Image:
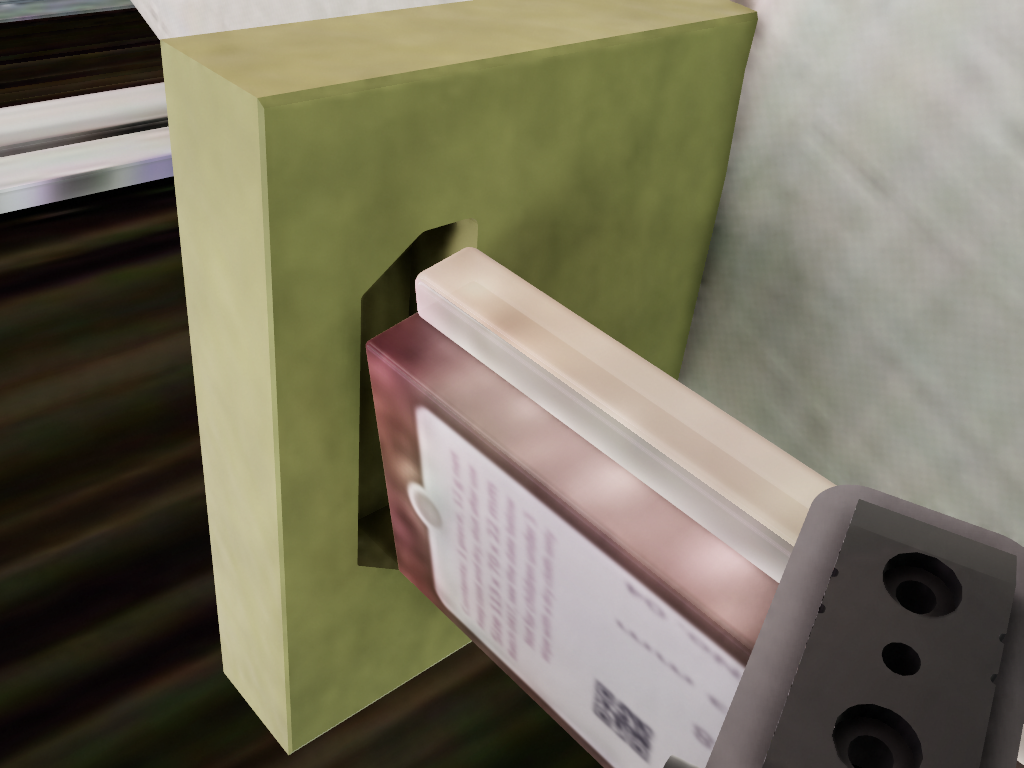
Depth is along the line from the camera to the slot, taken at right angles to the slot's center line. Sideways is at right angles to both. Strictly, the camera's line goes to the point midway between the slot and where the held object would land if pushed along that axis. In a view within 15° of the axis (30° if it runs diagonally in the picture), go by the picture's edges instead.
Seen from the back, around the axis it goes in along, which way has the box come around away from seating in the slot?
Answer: Counterclockwise
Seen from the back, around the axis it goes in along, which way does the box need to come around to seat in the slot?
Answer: Clockwise
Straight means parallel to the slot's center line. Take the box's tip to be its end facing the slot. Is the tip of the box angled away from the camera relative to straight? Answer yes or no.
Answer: no
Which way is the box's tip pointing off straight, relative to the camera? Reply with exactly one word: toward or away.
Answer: toward
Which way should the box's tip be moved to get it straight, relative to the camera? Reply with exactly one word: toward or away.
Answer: away
